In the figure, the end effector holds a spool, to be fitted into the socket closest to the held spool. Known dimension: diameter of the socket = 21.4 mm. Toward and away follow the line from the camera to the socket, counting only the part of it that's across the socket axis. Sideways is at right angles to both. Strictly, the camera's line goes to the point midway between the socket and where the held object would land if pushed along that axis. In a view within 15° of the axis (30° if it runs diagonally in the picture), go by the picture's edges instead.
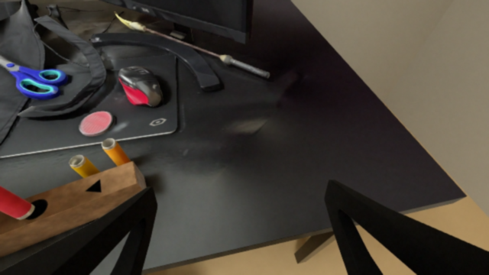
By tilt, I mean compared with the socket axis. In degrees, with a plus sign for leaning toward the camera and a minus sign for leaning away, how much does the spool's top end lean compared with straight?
-12°
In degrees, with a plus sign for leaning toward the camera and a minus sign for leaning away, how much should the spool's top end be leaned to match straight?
+12°
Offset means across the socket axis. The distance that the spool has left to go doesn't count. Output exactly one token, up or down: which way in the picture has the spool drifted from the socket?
down
